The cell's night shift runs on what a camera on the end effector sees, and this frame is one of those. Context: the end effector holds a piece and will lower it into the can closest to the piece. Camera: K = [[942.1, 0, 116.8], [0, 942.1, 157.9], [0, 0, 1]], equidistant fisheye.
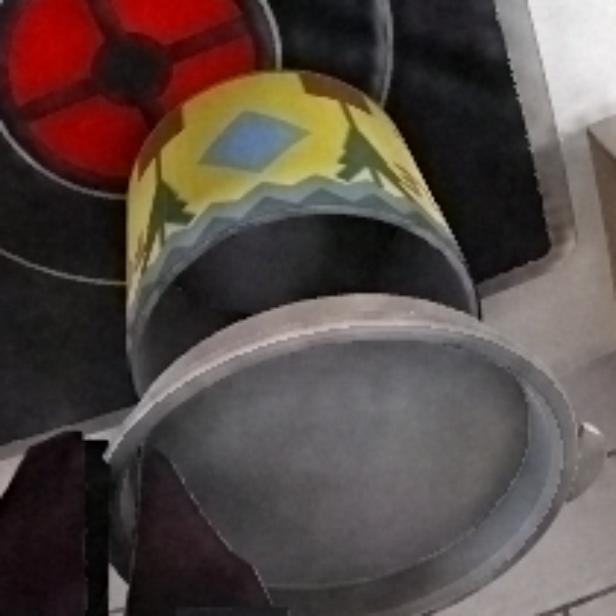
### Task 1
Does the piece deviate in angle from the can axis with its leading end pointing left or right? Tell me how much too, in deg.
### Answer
1.3° right
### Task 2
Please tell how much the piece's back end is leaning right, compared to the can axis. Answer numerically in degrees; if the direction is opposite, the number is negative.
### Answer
-1.3
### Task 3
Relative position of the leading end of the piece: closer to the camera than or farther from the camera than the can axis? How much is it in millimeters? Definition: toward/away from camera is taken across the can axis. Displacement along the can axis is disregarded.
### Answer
12.3 mm closer
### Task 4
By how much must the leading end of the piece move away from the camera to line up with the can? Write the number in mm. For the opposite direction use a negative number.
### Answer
12.3
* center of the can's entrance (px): (308, 357)
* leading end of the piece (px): (332, 459)
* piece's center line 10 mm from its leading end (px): (342, 514)
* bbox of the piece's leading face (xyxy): [121, 292, 535, 580]
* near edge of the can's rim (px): (276, 220)
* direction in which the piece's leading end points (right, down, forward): [0.03, -0.49, 0.87]
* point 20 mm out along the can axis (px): (327, 439)
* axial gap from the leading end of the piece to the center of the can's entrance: 35.1 mm
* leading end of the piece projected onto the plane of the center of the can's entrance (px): (297, 303)
